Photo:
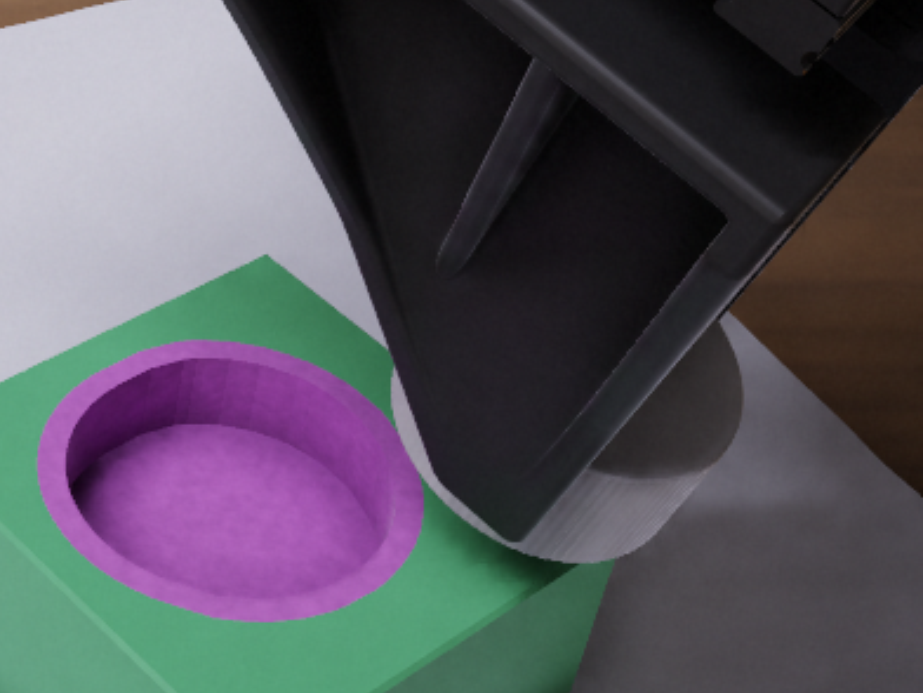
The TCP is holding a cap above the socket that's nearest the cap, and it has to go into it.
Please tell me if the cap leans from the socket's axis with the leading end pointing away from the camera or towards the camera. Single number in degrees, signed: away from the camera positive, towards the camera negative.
8

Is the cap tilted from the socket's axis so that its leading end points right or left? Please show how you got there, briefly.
Leading end at (539, 431)
10 mm back along its center line: (575, 383)
If it were straight, that would be at (557, 369)
The difference has a component of 20.4 px right
At about 8.7 px/mm, that's 20.4 / 8.7 = 2.3 mm
Its upper end leans asin(2.3 / 10) = 13° that way, so its leading end points left
Answer: left

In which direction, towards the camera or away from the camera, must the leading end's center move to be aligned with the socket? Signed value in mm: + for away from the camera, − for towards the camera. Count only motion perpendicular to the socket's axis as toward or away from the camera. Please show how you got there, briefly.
Leading end at (539, 431), socket at (232, 471)
Gap along the axis ≈ 9.2 mm
Pushed straight in, it lands at (523, 486)
Its miss has a component of 57.4 px away from the camera
Scale that way ≈ 5.68 px/mm
Offset = 57.4 / 5.68 = 10.1 mm
Answer: -10.1

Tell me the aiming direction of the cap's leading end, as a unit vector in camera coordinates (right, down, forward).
[-0.31, 0.62, 0.72]

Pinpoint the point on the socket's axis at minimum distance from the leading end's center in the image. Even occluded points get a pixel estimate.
(242, 416)
